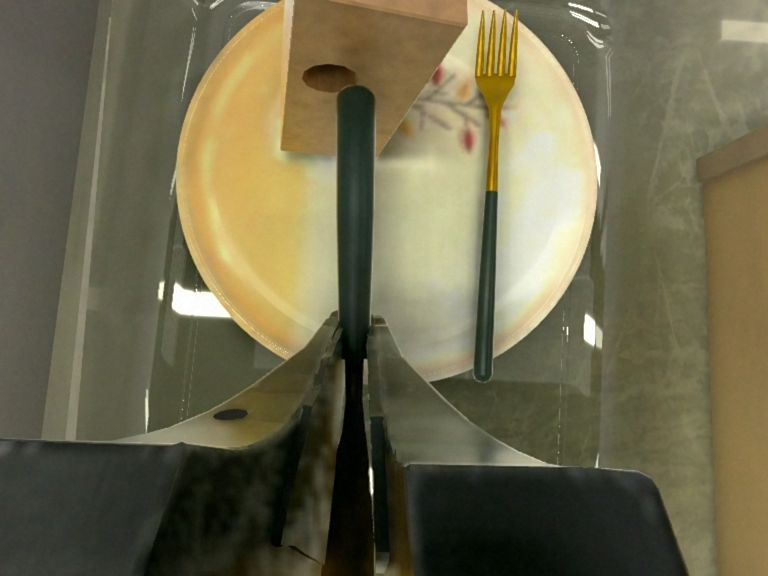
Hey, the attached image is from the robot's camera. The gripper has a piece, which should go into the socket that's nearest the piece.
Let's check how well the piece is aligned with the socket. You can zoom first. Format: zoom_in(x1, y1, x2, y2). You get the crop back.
zoom_in(290, 40, 470, 220)
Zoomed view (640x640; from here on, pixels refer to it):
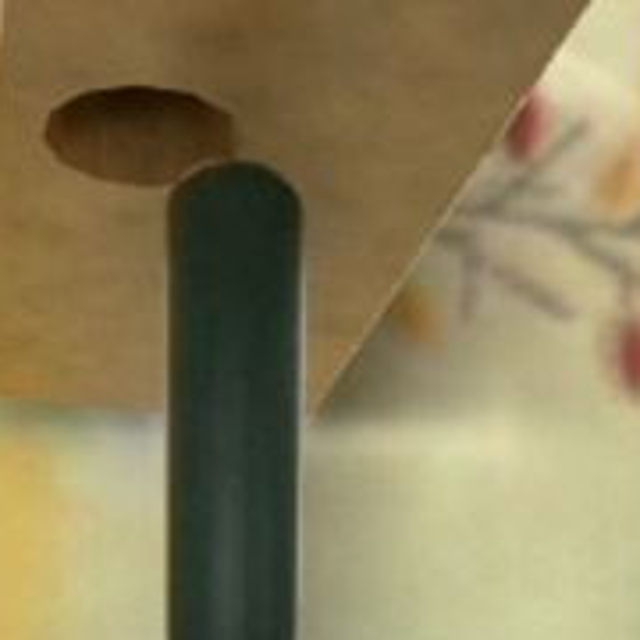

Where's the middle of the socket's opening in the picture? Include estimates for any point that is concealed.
(143, 139)

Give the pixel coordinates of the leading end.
(235, 176)

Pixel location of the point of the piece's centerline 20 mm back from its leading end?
(233, 375)

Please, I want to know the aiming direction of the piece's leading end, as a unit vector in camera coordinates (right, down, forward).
[0.00, -0.99, 0.14]

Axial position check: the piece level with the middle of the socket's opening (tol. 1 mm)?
No

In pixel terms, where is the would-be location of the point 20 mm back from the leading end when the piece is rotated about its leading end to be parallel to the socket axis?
(236, 381)

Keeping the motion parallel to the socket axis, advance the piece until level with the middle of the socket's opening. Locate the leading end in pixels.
(234, 130)

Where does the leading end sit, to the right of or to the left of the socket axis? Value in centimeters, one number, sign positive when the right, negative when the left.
+0.9

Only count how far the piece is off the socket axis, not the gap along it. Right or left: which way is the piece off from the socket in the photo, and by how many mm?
Right, 9 mm

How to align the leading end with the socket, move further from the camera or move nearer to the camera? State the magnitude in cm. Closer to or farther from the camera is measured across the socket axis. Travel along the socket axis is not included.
0.2 cm further

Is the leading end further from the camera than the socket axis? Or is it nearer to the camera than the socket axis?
Nearer

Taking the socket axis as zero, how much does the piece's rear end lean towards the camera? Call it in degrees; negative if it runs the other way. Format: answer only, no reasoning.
+3.5

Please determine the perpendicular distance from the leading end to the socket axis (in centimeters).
0.9
